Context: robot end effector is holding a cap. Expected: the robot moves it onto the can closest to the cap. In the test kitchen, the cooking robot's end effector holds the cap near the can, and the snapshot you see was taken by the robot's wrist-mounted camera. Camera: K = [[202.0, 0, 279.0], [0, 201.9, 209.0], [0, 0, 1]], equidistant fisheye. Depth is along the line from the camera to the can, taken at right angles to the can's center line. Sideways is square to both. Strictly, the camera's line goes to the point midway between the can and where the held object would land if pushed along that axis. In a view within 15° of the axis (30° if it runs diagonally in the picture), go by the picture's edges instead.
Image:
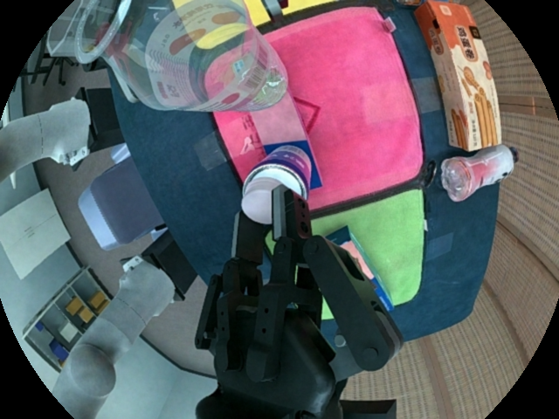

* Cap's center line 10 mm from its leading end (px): (265, 204)
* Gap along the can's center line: 11 mm
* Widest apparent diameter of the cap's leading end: 44 px
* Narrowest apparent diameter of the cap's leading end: 33 px
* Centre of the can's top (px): (274, 195)
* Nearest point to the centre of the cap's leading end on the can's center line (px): (271, 200)
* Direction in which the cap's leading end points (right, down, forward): [0.11, -0.70, 0.70]

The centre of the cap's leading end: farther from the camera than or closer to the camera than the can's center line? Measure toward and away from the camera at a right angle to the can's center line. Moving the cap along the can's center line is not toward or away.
Closer

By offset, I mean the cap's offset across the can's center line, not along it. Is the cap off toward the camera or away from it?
toward

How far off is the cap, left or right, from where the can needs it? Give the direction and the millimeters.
5 mm left

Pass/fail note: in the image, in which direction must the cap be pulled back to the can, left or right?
Right
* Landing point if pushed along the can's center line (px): (270, 189)

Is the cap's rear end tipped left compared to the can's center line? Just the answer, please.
No

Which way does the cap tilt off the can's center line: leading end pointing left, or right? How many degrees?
Left, 11 degrees

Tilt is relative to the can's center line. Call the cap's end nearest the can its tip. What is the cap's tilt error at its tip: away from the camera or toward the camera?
The tip is off by 16° toward the camera.

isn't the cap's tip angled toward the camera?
yes
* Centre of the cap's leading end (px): (267, 194)
